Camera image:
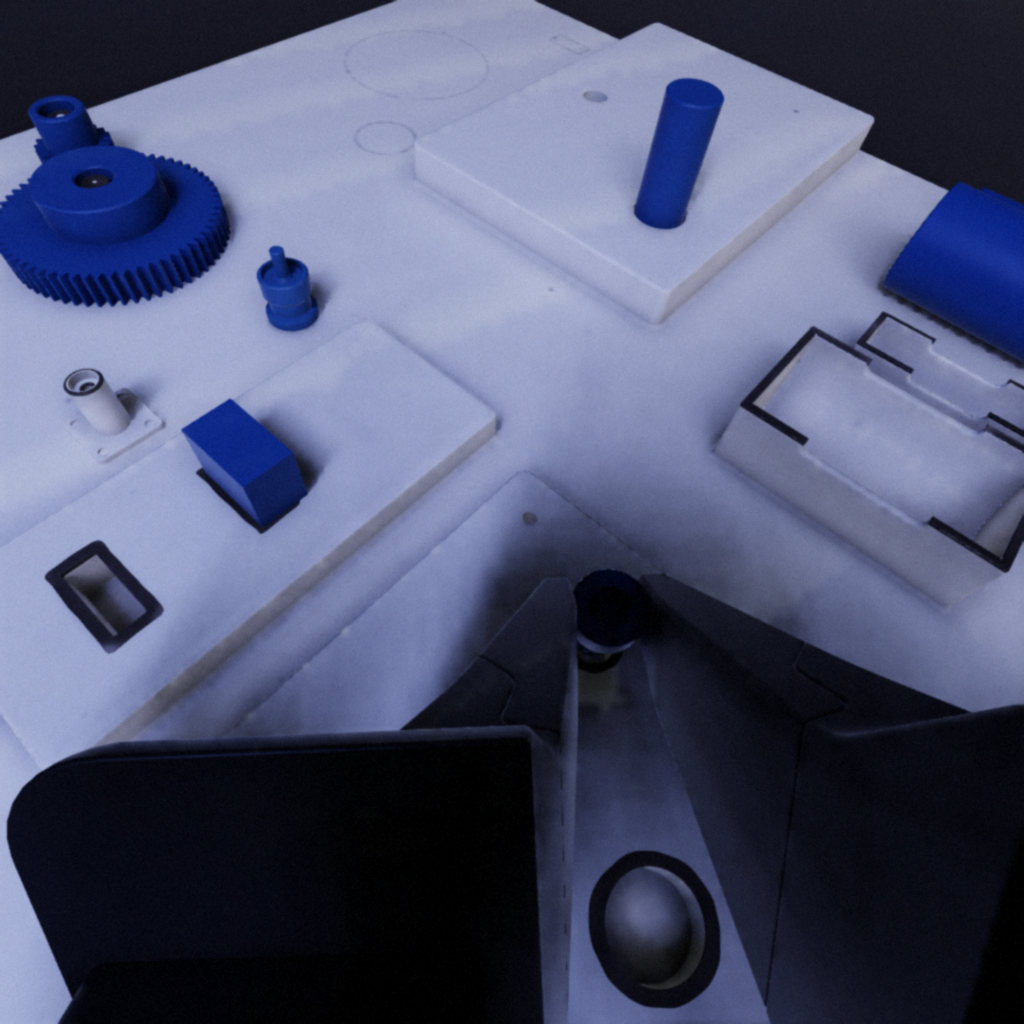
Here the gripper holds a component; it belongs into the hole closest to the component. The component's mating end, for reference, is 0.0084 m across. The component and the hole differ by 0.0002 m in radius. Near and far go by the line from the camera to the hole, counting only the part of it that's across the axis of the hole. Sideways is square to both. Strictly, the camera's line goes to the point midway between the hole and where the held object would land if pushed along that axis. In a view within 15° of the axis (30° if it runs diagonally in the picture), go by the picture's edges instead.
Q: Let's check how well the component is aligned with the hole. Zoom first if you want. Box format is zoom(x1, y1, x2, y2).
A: zoom(530, 540, 690, 700)
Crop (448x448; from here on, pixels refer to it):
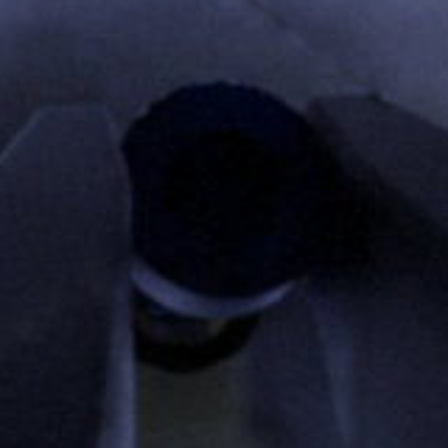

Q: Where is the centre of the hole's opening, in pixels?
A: (176, 286)

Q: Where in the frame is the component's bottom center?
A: (177, 271)

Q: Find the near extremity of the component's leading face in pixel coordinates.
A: (151, 322)

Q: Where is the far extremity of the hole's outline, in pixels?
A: (202, 237)

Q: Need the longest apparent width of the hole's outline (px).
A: 123

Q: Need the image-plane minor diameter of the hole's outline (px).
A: 110

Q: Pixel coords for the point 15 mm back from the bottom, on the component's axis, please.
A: (197, 236)

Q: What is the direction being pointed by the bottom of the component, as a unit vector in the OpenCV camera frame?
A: [0.04, 0.34, 0.94]

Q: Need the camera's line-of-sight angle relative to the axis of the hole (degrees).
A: 23

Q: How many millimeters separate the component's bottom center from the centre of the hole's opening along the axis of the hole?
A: 3 mm

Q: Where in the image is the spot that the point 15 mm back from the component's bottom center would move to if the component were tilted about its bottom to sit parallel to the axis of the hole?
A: (220, 189)

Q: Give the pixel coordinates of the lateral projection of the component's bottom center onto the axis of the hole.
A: (183, 274)

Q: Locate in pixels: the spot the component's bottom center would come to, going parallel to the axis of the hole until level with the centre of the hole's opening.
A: (171, 284)

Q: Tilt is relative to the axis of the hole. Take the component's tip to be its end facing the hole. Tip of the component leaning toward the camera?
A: No

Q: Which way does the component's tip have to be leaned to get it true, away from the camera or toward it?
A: Toward

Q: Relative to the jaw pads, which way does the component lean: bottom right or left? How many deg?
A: 0 degrees
